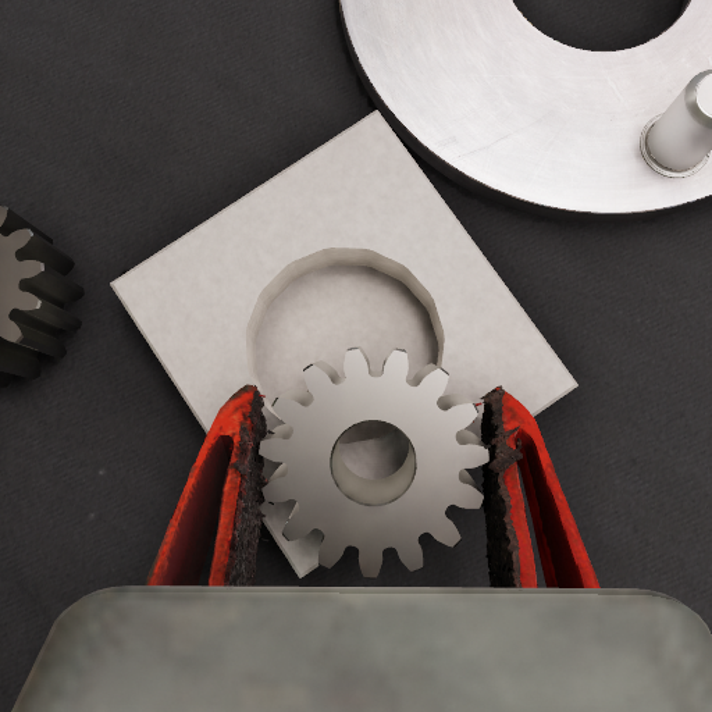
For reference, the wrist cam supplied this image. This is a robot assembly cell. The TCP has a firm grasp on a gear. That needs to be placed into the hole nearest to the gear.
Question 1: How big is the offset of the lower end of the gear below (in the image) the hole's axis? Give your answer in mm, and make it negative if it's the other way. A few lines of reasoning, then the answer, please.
Leading end at [374, 444], hole at [344, 343]
Gap along the axis ≈ 5.7 mm
Pushed straight in, it lands at [374, 445]
Its miss has a component of 101.6 px down in the image
Scale that way ≈ 4.45 px/mm
Offset = 101.6 / 4.45 = 22.8 mm
Answer: 22.8
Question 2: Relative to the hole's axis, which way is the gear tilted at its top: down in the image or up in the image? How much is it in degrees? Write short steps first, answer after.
Leading end at [374, 444]
20 mm back along its center line: [373, 458]
If it were straight, that would be at [374, 440]
The difference has a component of 17.8 px down in the image
At about 5.36 px/mm, that's 17.8 / 5.36 = 3.3 mm
Its top leans asin(3.3 / 20) = 9° that way, so its leading end points up in the image
Answer: Down, 9 degrees
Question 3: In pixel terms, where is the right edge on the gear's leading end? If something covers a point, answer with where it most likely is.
[473, 444]
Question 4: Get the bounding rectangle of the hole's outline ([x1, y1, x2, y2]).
[246, 247, 444, 444]
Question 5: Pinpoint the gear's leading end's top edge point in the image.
[373, 344]
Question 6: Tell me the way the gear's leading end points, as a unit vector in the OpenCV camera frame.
[0.03, -0.02, 1.00]
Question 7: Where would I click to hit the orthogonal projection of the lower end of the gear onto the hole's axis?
[343, 339]
